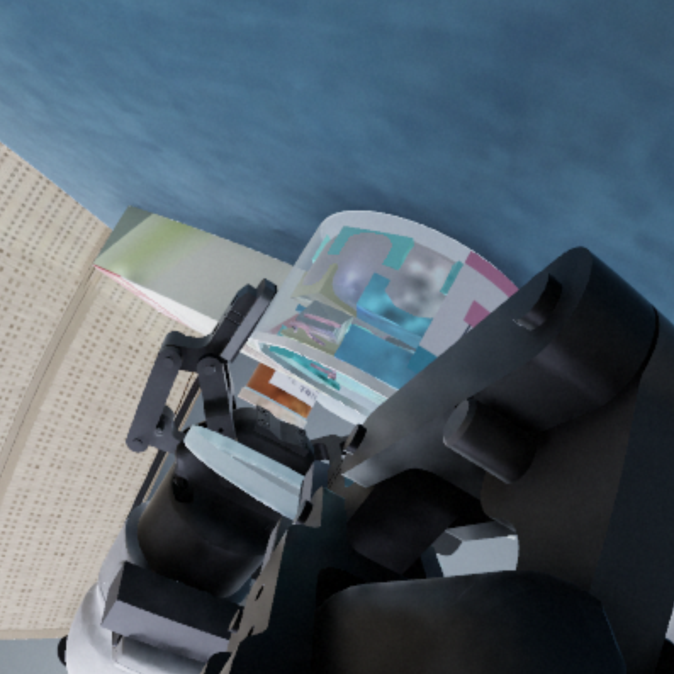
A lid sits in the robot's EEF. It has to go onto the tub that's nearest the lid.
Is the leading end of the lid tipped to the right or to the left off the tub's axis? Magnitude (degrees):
0°
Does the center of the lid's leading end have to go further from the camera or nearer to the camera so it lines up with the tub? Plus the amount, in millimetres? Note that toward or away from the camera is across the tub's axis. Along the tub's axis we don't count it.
Can't tell exactly from this view: somewhere between 8.0 mm nearer and 17.0 mm further. A closer look or another angle would help.
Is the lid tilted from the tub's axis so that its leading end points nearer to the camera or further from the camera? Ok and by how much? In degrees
further, 1°
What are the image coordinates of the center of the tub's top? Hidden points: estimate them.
[362, 403]
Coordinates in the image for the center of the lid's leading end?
[318, 493]
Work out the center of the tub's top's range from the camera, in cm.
19.8 cm
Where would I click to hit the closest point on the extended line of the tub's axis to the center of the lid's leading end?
[315, 488]
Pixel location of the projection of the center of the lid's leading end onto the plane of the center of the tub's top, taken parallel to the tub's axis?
[368, 402]
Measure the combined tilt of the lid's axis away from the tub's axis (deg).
1°
